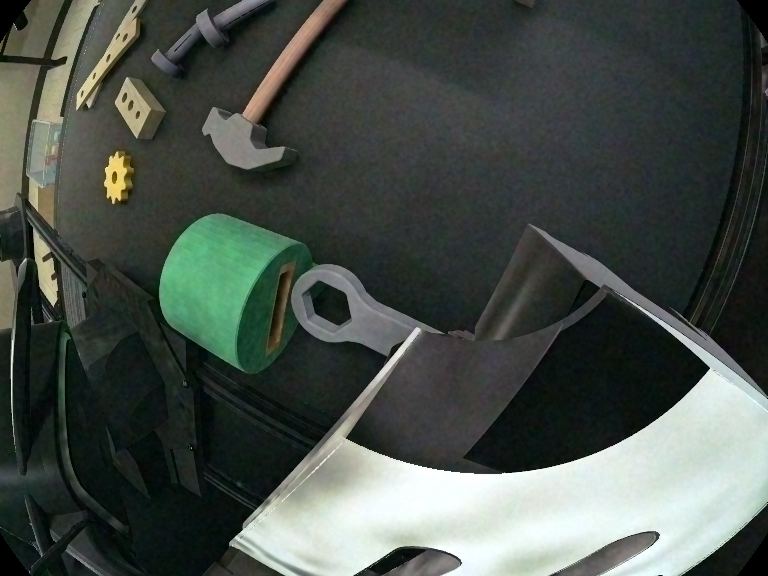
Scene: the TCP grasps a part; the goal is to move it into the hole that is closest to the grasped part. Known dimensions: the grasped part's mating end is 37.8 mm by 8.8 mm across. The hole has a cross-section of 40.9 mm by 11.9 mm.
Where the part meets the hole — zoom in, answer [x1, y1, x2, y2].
[240, 180, 450, 390]
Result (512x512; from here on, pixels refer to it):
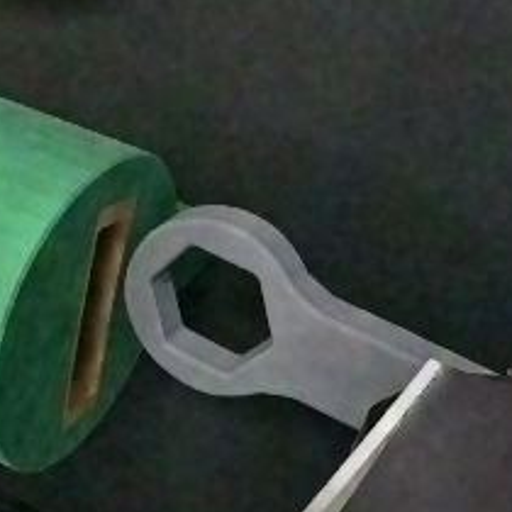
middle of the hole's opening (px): (96, 318)
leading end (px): (136, 264)
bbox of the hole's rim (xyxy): [66, 215, 130, 415]
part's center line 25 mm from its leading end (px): (245, 318)
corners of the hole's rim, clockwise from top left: (98, 229), (130, 215), (95, 391), (66, 415)
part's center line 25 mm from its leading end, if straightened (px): (247, 311)
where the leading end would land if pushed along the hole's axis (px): (128, 261)
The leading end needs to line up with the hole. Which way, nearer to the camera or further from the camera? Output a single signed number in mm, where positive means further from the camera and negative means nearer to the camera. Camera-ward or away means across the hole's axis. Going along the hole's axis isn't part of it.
-4.0
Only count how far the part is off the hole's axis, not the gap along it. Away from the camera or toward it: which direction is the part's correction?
Toward the camera.
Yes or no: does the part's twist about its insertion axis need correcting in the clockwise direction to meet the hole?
Yes
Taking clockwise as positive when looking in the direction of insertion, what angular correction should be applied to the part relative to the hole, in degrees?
6.7°
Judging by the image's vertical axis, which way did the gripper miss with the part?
Up
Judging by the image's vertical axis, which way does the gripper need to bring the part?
Down
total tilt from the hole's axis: 3.3°
